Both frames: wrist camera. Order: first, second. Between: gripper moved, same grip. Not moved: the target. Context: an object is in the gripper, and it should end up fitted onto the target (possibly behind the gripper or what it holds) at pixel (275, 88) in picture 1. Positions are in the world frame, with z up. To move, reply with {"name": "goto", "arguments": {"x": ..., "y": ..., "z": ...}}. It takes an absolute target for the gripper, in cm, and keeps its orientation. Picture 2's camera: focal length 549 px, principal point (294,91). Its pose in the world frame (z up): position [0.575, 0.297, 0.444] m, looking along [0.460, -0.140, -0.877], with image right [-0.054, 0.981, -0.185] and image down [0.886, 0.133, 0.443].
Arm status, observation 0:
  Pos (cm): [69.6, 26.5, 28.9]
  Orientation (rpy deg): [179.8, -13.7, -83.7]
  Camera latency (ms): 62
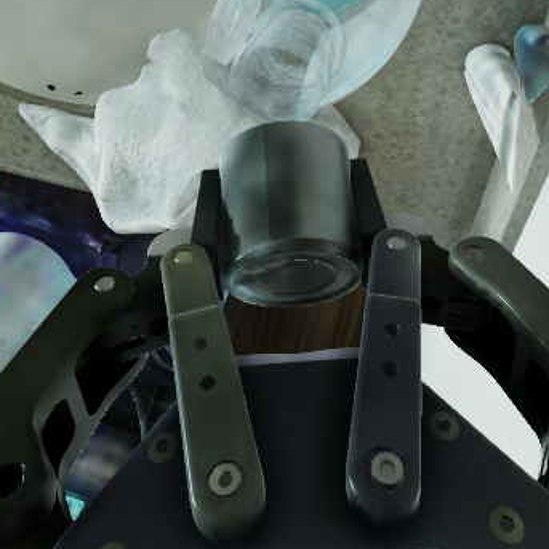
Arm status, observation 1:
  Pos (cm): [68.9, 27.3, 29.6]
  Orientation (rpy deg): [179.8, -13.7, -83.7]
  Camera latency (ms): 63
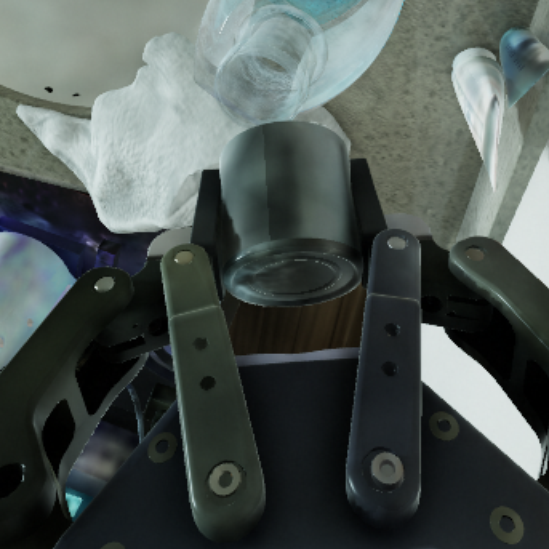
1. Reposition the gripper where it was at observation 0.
{"name": "goto", "arguments": {"x": 69.6, "y": 26.5, "z": 28.9}}
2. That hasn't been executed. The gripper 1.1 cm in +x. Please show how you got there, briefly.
Now at [68.9, 27.3, 29.6]
Move by [1.1, 0.0, 0.0]
x: 68.9 + 1.1 = 70.0
y: 27.3 + 0.0 = 27.3
z: 29.6 + 0.0 = 29.6
Answer: {"name": "goto", "arguments": {"x": 70.0, "y": 27.3, "z": 29.6}}
